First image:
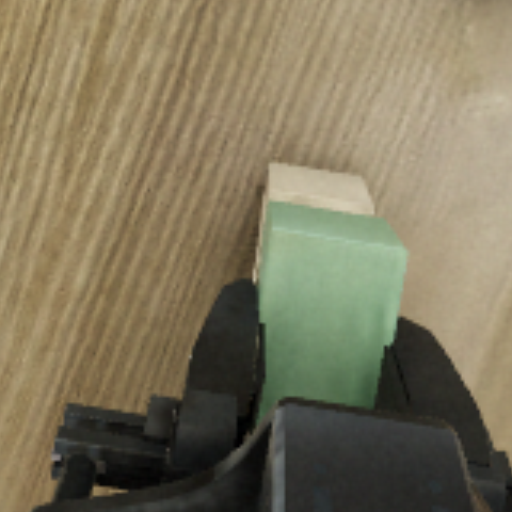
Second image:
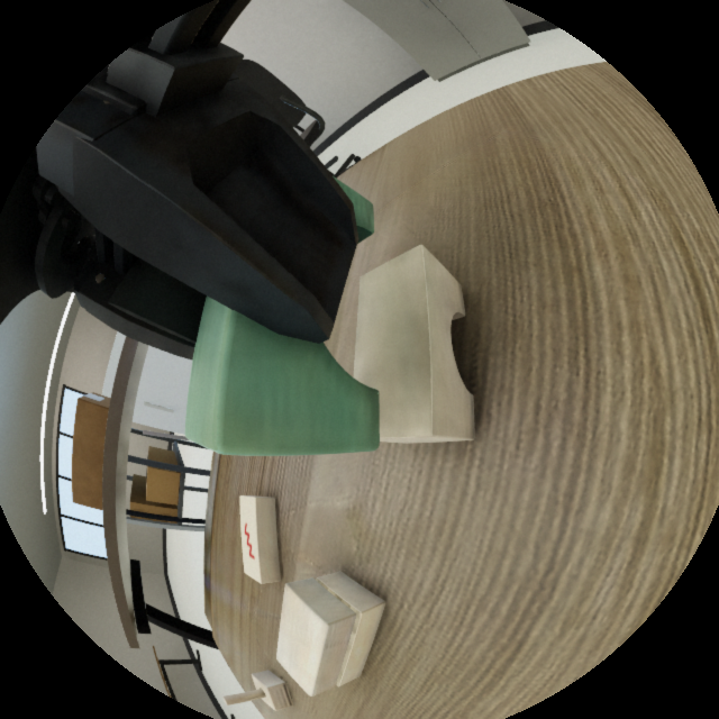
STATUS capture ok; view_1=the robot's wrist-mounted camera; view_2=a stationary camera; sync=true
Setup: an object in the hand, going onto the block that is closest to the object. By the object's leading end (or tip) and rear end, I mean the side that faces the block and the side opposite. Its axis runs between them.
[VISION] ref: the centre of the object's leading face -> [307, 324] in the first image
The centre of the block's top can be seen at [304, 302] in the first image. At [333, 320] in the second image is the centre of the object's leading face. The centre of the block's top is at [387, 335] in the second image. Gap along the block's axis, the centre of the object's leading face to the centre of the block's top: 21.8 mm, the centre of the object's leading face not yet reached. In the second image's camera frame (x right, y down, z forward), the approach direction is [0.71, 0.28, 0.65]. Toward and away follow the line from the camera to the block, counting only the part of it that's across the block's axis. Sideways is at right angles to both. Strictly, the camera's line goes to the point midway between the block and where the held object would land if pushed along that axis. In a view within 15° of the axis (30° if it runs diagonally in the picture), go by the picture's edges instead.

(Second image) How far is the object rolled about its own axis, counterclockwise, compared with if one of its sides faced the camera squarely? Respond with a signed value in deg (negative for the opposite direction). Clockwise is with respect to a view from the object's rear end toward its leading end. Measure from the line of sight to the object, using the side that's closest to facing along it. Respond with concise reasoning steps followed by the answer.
Across its leading end, its midline runs from [330, 448] to [338, 230]
Square to the camera, that would run from [295, 429] to [376, 212]
So it's rolled about 30° counterclockwise
Answer: 30

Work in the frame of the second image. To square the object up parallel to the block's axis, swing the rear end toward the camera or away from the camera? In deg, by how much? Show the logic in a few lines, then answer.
If it were straight, the object would be seen about 58° from end-on
It's seen about 56° from end-on
Its rear end leans 58 - 56 = 2° toward the camera, so its leading end points away from the camera
Answer: 2° away

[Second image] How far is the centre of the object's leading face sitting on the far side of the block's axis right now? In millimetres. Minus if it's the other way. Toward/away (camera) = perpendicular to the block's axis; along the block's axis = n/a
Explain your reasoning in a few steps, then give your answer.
The second image: leading end at [333, 320], block at [387, 335]
The first image: leading end at [307, 324], block at [304, 302]
Let g be the gap along the axis, d the offset away from the second image's camera, and s the offset downward in the second image
s ≈ 3.0 mm
In the second image it looks 13.6 mm out along the axis: 0.72 g + 0.69 d - 0.02 s = 13.6
In the first image it looks 0.3 mm across the axis (right is positive): 0.65 d + 0.76 s = 0.3
Solving: g = 21.9 mm, d = -3.0 mm
Answer: -3.0

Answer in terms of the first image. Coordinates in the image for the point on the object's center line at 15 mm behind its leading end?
[312, 349]

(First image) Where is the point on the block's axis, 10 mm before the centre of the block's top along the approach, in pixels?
[306, 318]

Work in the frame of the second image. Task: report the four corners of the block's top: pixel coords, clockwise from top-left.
[359, 275], [422, 241], [432, 437], [347, 439]

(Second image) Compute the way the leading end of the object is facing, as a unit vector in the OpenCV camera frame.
[0.72, 0.20, 0.67]

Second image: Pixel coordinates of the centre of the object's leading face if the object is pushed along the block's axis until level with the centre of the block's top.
[389, 347]

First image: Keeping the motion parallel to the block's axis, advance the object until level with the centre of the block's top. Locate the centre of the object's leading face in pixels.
[304, 287]
